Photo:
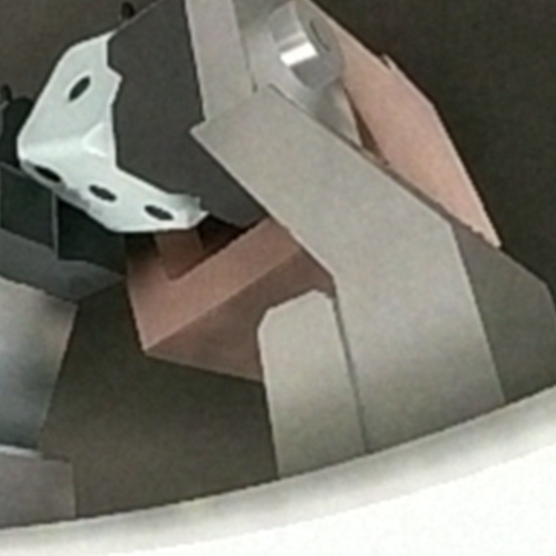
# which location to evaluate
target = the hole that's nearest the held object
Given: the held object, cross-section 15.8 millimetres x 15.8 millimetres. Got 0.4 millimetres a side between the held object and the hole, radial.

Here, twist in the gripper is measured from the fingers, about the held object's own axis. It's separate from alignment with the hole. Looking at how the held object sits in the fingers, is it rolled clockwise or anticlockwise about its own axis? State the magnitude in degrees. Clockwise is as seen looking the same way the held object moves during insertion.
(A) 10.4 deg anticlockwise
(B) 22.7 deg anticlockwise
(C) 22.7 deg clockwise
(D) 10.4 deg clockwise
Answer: C

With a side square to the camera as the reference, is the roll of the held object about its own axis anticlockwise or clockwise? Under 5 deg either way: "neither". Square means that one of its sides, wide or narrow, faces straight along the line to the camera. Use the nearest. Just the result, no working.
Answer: Anticlockwise

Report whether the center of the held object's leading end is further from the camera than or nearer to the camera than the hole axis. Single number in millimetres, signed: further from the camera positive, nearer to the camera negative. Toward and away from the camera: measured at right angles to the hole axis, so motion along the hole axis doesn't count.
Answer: -0.5

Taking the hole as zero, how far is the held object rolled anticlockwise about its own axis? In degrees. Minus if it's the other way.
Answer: -33.4

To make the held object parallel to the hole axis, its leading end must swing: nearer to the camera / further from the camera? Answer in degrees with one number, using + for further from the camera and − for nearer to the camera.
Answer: 10.0

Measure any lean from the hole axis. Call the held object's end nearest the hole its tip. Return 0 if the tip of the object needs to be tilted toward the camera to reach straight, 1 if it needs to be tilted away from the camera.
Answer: 1

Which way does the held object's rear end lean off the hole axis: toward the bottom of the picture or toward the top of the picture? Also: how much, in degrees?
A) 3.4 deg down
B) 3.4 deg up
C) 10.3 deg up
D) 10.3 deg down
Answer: C

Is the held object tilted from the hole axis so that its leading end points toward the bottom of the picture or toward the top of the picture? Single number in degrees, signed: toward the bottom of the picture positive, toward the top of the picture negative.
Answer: 10.3
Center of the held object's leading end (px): (180, 172)
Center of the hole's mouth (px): (204, 188)
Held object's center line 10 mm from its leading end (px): (117, 120)
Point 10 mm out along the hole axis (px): (145, 158)
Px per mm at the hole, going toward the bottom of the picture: 8.8
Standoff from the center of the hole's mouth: 5.0 mm
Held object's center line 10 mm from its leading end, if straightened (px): (116, 139)
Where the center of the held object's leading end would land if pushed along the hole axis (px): (208, 186)
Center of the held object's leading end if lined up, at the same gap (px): (176, 173)
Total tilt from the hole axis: 14.3 deg
